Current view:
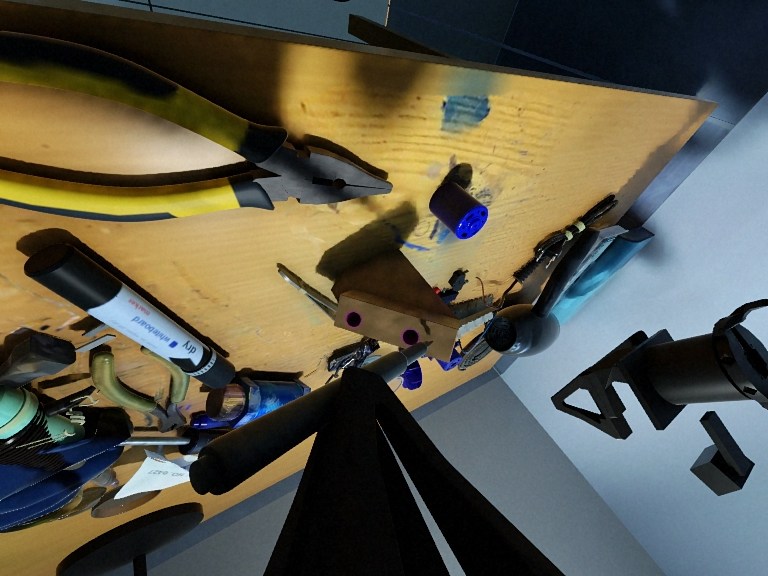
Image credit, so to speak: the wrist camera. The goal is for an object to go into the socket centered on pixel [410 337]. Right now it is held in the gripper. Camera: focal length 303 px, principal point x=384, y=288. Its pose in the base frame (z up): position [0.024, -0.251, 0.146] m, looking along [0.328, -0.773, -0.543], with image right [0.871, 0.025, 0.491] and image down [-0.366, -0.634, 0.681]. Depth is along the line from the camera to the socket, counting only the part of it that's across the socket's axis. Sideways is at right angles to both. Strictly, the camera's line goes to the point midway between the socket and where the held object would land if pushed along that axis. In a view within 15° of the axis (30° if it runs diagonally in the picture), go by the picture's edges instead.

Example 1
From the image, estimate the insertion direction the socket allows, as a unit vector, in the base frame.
[0.58, -0.65, -0.48]

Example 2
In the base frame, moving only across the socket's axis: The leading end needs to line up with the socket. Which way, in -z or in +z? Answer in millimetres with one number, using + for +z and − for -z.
-9

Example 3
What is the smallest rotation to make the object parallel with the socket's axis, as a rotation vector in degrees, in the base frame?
[8, 11, -5]

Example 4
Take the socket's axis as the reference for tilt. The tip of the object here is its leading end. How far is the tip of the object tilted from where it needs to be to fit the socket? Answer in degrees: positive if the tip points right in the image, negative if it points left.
+14°

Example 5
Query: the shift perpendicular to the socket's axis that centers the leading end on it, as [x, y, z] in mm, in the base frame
[-9.4, -1.6, -9.0]
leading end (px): x=432, y=342
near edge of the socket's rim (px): x=413, y=330
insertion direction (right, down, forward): [0.25, -0.13, 0.96]
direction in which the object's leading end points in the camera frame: [0.47, -0.03, 0.88]
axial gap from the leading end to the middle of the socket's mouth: 2 mm
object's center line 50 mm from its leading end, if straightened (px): x=420, y=377
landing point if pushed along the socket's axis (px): x=432, y=341
